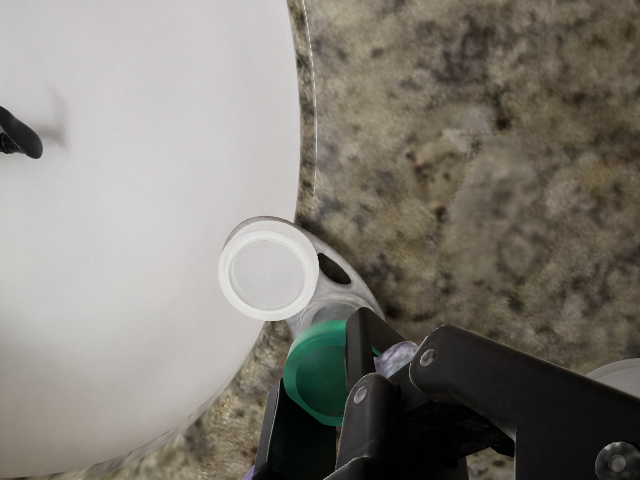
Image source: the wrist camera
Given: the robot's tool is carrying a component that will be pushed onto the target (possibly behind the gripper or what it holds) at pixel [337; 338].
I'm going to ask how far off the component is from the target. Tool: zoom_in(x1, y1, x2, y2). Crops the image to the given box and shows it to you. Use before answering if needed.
zoom_in(250, 280, 430, 460)
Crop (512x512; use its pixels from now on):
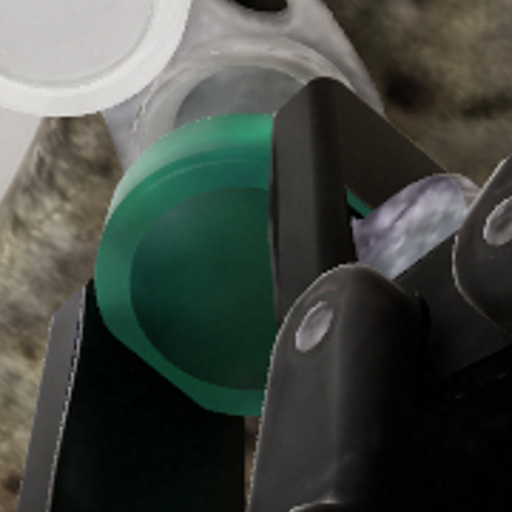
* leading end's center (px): [251, 242]
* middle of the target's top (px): [248, 166]
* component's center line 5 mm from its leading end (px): [248, 268]
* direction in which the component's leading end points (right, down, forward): [0.09, -0.32, 0.94]
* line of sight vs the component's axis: 31.5 deg
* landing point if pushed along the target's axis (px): [257, 185]
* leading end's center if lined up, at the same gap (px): [242, 222]
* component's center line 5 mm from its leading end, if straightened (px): [248, 268]
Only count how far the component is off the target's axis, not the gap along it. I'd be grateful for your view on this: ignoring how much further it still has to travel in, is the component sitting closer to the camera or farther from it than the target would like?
farther
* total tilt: 0.3 deg
